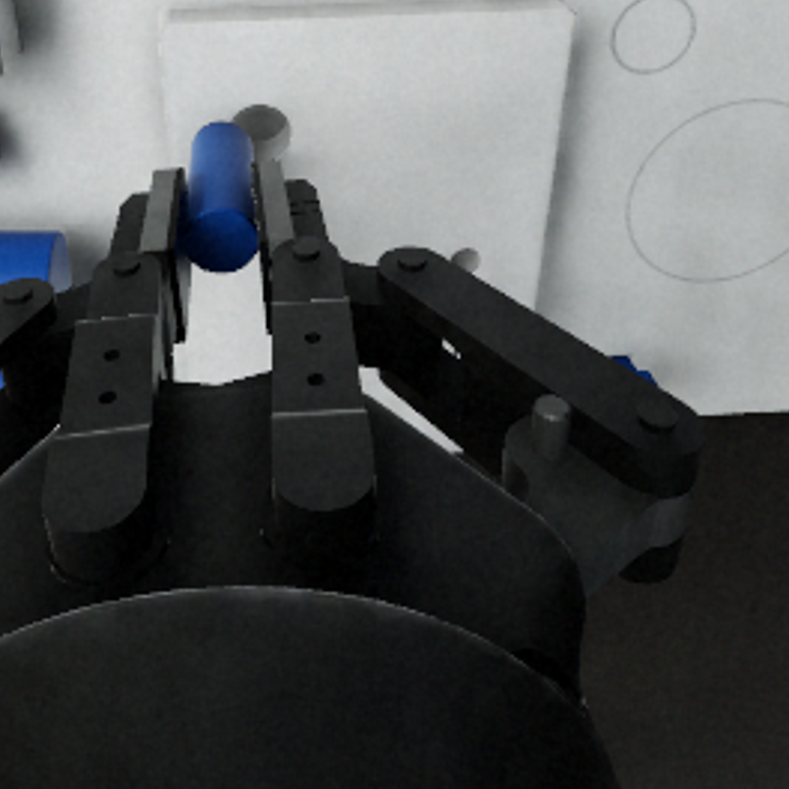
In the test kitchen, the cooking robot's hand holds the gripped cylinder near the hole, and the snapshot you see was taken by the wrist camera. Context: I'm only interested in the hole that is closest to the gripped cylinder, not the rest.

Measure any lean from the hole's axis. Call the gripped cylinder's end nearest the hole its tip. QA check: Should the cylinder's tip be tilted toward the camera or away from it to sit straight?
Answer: The tip should be tilted 1.6° toward the camera.
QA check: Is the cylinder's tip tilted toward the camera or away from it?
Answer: The tip is tilted 1.6° away from the camera.
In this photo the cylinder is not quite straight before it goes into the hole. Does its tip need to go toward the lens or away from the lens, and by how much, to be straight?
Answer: Toward the lens, 1.6°
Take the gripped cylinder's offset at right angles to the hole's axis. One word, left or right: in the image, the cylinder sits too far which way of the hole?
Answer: left
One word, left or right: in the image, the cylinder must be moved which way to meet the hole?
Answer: right
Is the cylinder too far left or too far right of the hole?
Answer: left
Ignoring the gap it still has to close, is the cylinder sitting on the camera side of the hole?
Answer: No
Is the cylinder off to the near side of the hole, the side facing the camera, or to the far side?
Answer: far
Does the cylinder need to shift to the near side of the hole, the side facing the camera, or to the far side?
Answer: near
